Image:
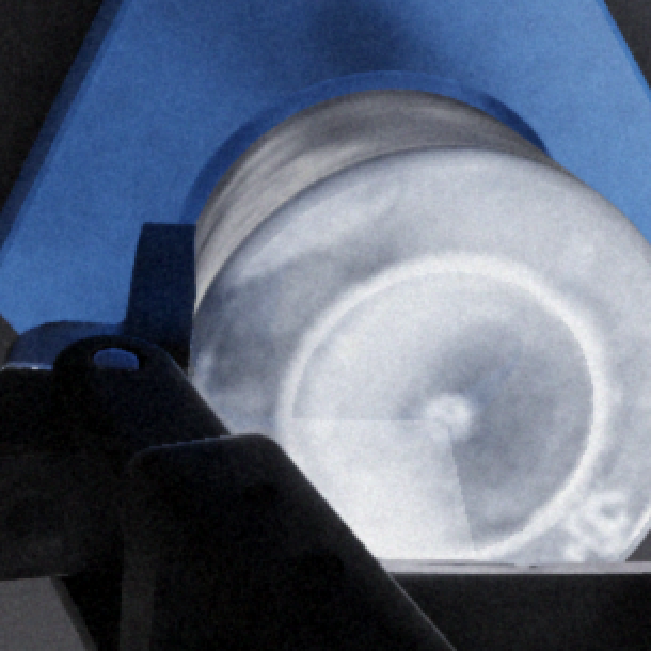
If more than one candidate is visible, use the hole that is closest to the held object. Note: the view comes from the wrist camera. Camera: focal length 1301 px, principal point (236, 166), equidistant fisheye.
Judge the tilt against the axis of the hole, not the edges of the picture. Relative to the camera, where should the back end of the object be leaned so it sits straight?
Away from the camera

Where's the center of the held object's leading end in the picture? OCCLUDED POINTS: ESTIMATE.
(375, 305)

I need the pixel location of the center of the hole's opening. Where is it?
(364, 269)

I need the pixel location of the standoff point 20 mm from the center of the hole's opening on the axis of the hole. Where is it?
(383, 346)

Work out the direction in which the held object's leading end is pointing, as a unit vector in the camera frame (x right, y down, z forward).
[-0.02, -0.17, 0.98]

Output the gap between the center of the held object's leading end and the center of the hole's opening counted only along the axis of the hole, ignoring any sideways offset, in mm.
9.9 mm

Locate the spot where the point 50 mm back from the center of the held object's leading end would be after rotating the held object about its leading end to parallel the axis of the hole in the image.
(434, 550)

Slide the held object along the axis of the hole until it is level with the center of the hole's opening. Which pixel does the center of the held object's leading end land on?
(366, 268)
